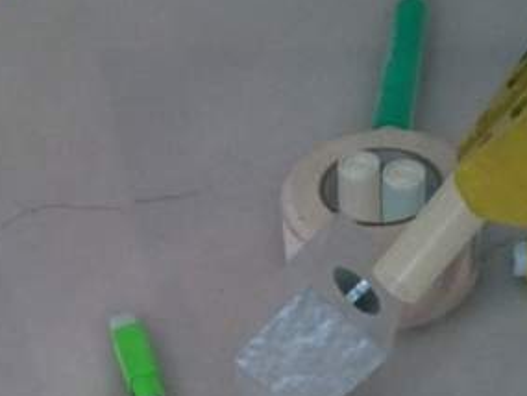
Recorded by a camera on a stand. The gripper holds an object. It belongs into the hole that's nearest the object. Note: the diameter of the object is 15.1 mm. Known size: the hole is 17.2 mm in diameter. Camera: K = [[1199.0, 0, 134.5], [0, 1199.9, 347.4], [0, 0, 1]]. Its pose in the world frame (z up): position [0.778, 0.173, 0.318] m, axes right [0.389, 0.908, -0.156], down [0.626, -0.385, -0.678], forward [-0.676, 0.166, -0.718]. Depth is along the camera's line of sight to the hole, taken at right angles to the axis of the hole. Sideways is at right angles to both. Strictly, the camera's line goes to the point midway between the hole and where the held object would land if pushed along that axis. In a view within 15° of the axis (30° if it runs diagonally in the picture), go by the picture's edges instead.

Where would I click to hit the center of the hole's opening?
(357, 290)
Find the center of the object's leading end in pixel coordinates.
(394, 285)
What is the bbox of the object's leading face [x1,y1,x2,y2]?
[372, 267, 416, 303]
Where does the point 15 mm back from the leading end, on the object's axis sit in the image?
(429, 244)
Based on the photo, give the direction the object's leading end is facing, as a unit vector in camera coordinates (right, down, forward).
[-0.52, 0.72, 0.46]
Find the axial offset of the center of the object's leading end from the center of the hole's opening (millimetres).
8
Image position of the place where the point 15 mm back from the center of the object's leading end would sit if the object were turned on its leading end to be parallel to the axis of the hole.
(432, 250)
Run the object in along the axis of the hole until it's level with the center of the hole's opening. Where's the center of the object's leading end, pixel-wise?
(375, 303)
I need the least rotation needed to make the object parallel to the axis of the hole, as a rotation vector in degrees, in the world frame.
[0, 6, -6]
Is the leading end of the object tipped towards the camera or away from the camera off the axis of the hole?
Towards
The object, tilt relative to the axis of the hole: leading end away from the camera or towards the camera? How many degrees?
5° towards
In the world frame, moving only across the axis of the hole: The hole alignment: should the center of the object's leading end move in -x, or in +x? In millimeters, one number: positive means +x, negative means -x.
-3
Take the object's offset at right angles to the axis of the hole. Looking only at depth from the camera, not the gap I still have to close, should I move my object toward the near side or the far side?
Toward the near side.
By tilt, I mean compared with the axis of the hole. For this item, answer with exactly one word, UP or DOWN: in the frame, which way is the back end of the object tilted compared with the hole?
UP
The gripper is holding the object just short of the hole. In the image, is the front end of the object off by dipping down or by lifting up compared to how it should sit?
down
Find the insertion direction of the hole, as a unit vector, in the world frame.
[-0.21, -0.67, -0.72]
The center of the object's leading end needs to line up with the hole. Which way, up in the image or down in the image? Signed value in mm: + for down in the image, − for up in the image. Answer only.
-6
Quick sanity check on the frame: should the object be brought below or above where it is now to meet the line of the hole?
Above
